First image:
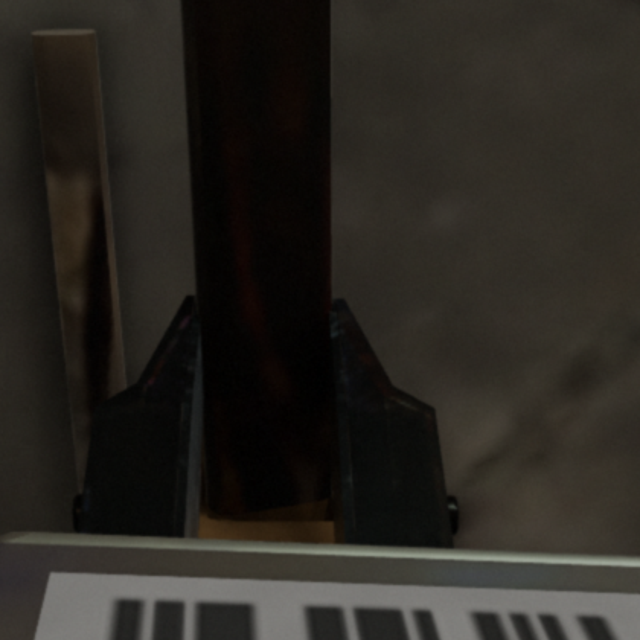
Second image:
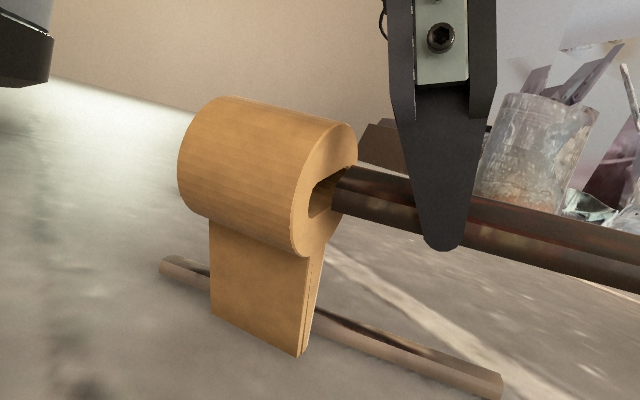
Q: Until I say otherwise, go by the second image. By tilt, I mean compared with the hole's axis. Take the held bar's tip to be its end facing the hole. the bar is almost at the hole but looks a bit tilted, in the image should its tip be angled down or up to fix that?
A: its tip should be angled up.

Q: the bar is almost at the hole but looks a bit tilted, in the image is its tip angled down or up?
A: its tip is angled down.

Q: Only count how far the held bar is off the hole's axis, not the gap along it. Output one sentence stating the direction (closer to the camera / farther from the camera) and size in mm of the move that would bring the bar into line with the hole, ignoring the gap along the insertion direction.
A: Move it 1.3 mm closer to the camera.

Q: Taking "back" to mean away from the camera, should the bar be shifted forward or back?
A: forward

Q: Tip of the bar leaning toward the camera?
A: Yes

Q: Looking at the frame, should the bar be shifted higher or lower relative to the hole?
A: Lower

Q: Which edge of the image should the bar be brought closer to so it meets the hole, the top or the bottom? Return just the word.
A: bottom

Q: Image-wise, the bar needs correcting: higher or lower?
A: Lower
